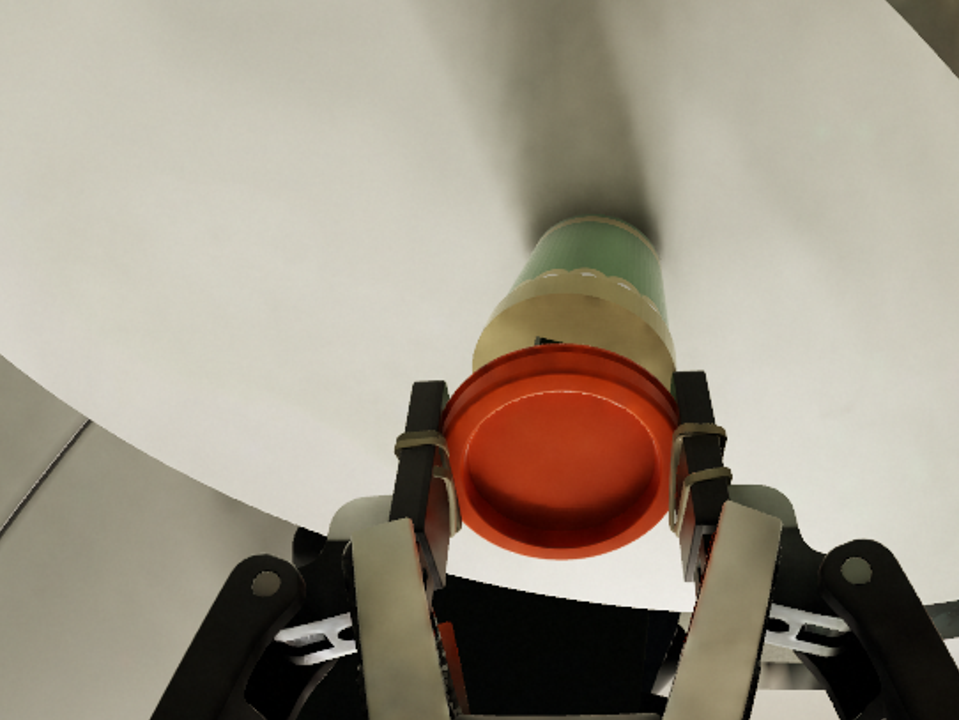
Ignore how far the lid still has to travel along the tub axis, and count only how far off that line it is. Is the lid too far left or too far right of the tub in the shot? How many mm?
Right, 1 mm
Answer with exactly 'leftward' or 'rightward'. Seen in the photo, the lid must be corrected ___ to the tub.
leftward
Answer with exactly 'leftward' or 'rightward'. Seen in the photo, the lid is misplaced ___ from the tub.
rightward
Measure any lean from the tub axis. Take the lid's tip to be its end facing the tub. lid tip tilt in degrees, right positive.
-8
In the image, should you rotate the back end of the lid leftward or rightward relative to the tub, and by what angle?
Leftward, 8°
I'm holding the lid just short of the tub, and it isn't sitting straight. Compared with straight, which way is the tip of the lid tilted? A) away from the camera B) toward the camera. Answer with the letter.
A
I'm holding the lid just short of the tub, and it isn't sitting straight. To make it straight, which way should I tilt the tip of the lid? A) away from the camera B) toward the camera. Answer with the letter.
B
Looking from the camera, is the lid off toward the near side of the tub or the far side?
Far side
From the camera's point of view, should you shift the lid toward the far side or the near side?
The near side
